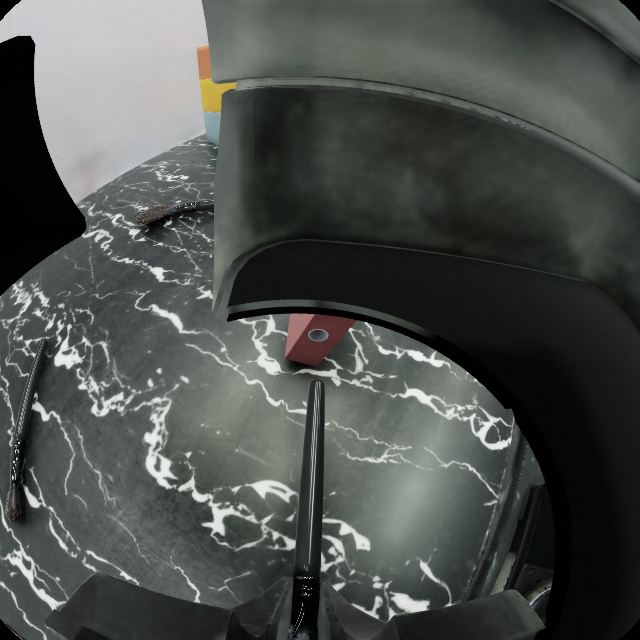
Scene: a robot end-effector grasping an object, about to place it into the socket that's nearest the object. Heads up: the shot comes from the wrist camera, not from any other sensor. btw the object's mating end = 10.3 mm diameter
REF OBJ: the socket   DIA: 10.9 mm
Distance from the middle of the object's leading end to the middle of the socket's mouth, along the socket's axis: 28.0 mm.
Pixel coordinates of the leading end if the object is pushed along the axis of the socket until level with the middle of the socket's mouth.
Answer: (319, 340)
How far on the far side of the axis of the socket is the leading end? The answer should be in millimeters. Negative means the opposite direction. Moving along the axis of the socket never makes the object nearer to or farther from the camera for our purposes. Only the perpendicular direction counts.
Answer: 5
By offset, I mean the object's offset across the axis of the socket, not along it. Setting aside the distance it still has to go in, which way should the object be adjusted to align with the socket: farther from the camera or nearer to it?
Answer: Nearer
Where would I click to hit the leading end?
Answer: (317, 379)
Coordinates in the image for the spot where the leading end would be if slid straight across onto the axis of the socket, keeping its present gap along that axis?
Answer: (316, 375)
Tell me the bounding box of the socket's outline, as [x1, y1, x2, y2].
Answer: [309, 329, 327, 340]
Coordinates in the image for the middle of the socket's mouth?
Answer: (318, 335)
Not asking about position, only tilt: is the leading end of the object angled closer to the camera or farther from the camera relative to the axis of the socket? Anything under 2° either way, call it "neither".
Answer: neither
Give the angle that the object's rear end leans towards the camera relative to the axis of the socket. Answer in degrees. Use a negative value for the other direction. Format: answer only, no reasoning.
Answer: 0
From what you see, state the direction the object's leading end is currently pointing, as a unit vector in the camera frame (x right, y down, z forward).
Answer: [0.04, -0.77, 0.63]
